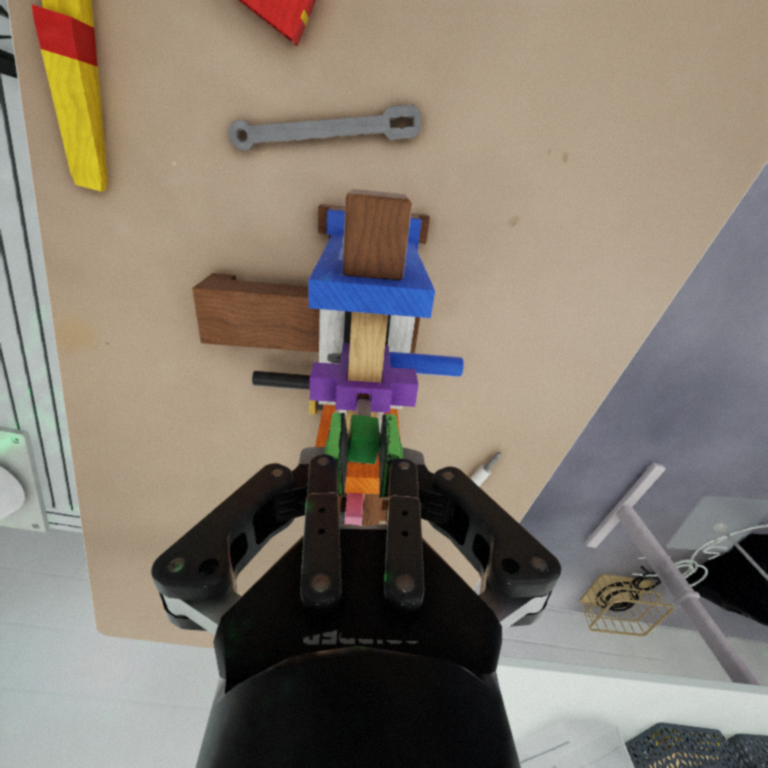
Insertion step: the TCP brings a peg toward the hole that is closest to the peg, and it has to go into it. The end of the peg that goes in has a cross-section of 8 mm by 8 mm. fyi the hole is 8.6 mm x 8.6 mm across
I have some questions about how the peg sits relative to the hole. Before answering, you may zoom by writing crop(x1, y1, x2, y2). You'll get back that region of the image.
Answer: crop(310, 350, 410, 450)
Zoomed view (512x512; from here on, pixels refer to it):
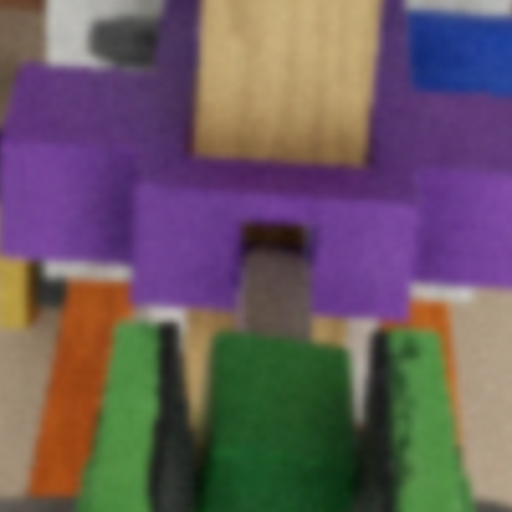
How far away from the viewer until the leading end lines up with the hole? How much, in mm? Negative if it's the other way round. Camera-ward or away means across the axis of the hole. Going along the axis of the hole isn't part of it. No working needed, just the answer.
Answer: 2
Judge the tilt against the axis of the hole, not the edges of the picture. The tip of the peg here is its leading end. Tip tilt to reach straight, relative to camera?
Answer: 3° toward the camera.
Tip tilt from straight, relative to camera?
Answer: 3° away from the camera.
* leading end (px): [272, 266]
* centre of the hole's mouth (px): [273, 256]
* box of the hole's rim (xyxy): [234, 223, 313, 289]
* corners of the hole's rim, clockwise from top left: [238, 223], [313, 227], [307, 289], [234, 284]
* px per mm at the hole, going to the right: 7.9
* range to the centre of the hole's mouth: 25.2 cm
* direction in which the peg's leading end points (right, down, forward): [-0.05, -0.46, 0.89]
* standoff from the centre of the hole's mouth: 5 mm
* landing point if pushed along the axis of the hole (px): [273, 242]
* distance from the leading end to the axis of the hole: 2 mm
